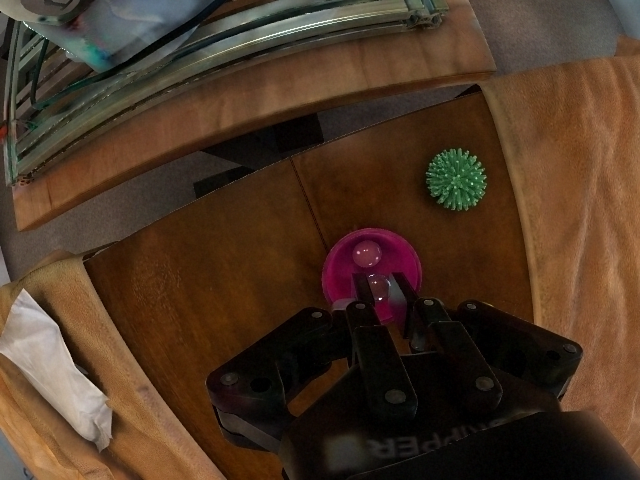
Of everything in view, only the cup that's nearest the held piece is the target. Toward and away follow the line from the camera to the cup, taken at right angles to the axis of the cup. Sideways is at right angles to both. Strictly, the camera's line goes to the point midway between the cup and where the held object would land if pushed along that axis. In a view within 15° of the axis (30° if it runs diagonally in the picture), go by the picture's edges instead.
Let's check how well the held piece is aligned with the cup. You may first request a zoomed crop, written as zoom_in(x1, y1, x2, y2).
zoom_in(270, 170, 460, 360)
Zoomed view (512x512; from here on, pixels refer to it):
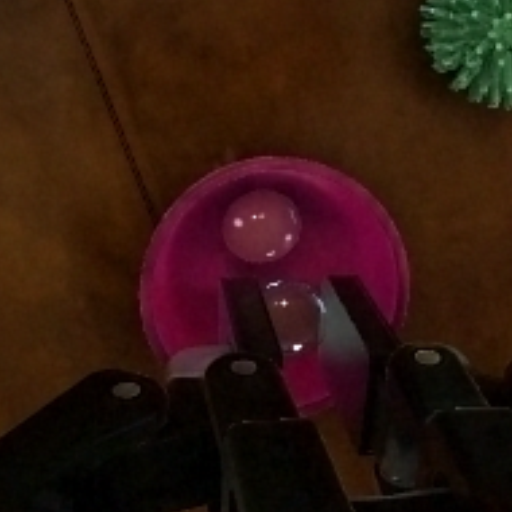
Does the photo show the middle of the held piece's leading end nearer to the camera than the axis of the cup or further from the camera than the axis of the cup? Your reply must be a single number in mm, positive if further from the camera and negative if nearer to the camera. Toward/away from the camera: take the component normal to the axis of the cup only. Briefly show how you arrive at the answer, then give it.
Leading end at (284, 312), cup at (277, 296)
Gap along the axis ≈ 2.3 mm
Pushed straight in, it lands at (283, 309)
Its miss has a component of 13.8 px further from the camera
Scale that way ≈ 4.44 px/mm
Offset = 13.8 / 4.44 = 3.1 mm
Final answer: 3.1
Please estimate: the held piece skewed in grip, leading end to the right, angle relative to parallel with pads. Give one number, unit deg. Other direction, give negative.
0
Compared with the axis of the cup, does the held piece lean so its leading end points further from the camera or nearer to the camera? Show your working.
Leading end at (284, 312)
10 mm back along its center line: (293, 335)
If it were straight, that would be at (291, 326)
The difference has a component of 9.6 px further from the camera
At about 4.67 px/mm, that's 9.6 / 4.67 = 2.1 mm
Its back end leans asin(2.1 / 10) = 12° that way, so its leading end points nearer to the camera
Final answer: Nearer
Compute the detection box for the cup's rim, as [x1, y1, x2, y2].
[151, 170, 399, 412]
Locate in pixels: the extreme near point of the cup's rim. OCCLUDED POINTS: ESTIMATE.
(222, 183)
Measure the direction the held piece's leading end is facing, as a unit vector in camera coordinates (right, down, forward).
[-0.01, -0.34, 0.94]
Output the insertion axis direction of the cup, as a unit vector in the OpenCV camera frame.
[0.04, -0.14, 0.99]
